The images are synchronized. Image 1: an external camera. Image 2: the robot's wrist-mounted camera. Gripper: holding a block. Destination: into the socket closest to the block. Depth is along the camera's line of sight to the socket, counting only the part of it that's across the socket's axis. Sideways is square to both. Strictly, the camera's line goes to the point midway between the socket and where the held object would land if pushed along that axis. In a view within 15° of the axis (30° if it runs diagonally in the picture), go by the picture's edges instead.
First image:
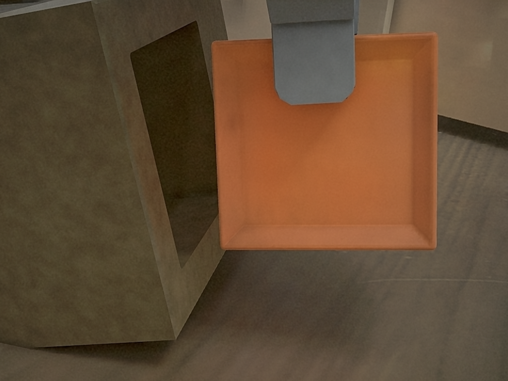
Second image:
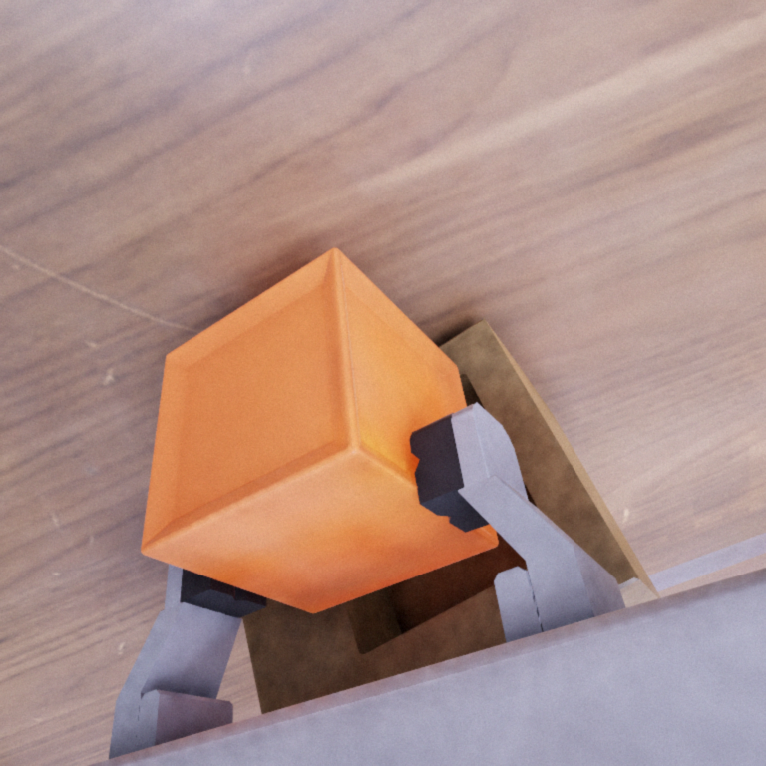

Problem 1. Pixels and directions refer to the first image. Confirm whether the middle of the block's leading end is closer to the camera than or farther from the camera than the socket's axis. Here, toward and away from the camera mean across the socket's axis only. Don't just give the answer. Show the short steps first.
The first image: leading end at (233, 137), socket at (189, 134)
The second image: leading end at (388, 486), socket at (415, 506)
Let g be the gap along the axis, d the offset away from the first image's camera, and s the offset downward in the first image
s ≈ 2.4 mm
In the first image it looks 12.2 mm out along the axis: 0.94 g + 0.33 d = 12.2
In the second image it looks -0.7 mm across the axis (down is positive): 0.68 d - 0.74 s = -0.7
Solving: g = 12.4 mm, d = 1.6 mm
Final answer: Farther
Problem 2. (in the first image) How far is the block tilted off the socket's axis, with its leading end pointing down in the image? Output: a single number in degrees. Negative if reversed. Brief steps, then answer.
Leading end at (233, 137)
50 mm back along its center line: (412, 133)
If it were straight, that would be at (412, 114)
The difference has a component of 19.3 px down in the image
At about 3.7 px/mm, that's 19.3 / 3.7 = 5.2 mm
Its tail end leans asin(5.2 / 50) = 6° that way, so its leading end points up in the image
Final answer: -6
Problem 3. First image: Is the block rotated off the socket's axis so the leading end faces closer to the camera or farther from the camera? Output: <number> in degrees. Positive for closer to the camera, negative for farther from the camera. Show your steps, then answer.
If it were straight, the block would be seen about 74° from end-on
It's seen about 80° from end-on
Its tail end leans 80 - 74 = 6° farther from the camera, so its leading end points closer to the camera
Final answer: 6
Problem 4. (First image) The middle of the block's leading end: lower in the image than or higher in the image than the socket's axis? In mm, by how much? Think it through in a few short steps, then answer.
Leading end at (233, 137), socket at (189, 134)
Gap along the axis ≈ 12.4 mm
Pushed straight in, it lands at (192, 142)
Its miss has a component of 8.5 px down in the image
Scale that way ≈ 3.49 px/mm
Offset = 8.5 / 3.49 = 2.4 mm
Final answer: 2.4 mm lower
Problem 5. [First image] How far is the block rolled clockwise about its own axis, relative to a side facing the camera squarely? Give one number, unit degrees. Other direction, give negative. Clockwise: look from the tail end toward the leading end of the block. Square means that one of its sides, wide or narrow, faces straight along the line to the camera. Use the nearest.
-6
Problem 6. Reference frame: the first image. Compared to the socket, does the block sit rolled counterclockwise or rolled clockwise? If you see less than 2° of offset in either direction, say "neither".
Clockwise
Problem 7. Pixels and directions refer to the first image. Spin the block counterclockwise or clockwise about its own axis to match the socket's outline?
Counterclockwise
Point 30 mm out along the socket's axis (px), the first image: (291, 121)
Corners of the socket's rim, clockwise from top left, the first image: (129, 53), (196, 19), (232, 192), (181, 270)
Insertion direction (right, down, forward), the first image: [-0.96, 0.10, 0.25]
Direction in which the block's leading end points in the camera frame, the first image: [-0.99, 0.01, 0.15]
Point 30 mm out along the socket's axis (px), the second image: (360, 472)
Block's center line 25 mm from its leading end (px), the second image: (328, 448)
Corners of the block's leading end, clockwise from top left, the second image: (306, 442), (458, 365), (501, 546), (313, 615)
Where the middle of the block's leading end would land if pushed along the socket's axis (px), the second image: (409, 499)
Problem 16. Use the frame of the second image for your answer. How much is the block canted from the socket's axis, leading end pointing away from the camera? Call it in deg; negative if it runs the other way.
-8
